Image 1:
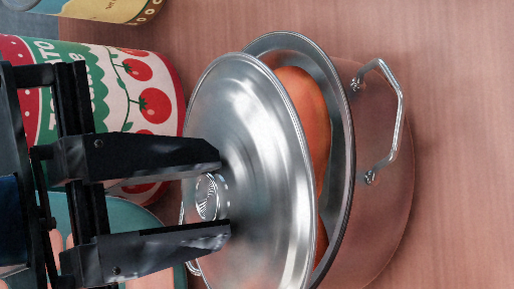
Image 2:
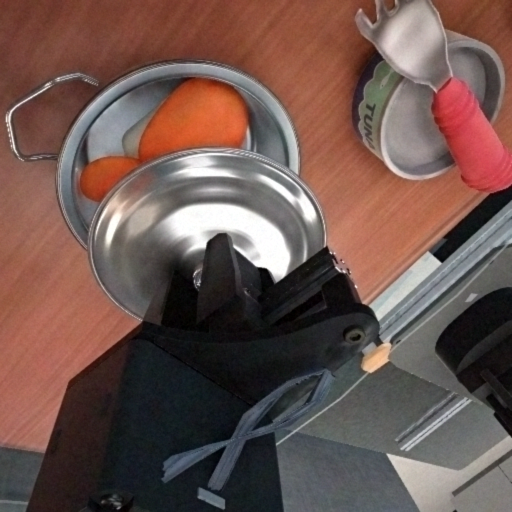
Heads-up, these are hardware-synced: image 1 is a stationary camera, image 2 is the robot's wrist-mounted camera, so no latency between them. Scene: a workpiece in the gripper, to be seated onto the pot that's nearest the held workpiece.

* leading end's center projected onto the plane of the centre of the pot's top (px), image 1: (297, 196)
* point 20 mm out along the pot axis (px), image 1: (219, 168)
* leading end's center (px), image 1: (251, 192)
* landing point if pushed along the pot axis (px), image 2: (200, 226)
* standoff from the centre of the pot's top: 18.6 mm
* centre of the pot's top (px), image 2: (189, 187)

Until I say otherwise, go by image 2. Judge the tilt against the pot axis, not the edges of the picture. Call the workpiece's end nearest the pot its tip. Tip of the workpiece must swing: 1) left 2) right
1

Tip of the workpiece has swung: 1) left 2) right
2
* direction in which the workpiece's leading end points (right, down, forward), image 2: [-0.14, -0.63, 0.76]
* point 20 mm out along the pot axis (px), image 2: (200, 213)
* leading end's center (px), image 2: (211, 251)
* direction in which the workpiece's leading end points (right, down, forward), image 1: [0.88, -0.09, 0.47]

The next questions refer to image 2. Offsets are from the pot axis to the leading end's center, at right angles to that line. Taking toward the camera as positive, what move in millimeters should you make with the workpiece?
20.0 mm

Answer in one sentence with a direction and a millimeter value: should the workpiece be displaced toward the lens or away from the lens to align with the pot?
It should be displaced 20.0 mm toward the lens.
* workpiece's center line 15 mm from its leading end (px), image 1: (211, 197)
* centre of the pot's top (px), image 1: (268, 172)

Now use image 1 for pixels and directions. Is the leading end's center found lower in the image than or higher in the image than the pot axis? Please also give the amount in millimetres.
lower, 7.4 mm

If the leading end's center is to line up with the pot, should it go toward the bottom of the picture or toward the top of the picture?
up
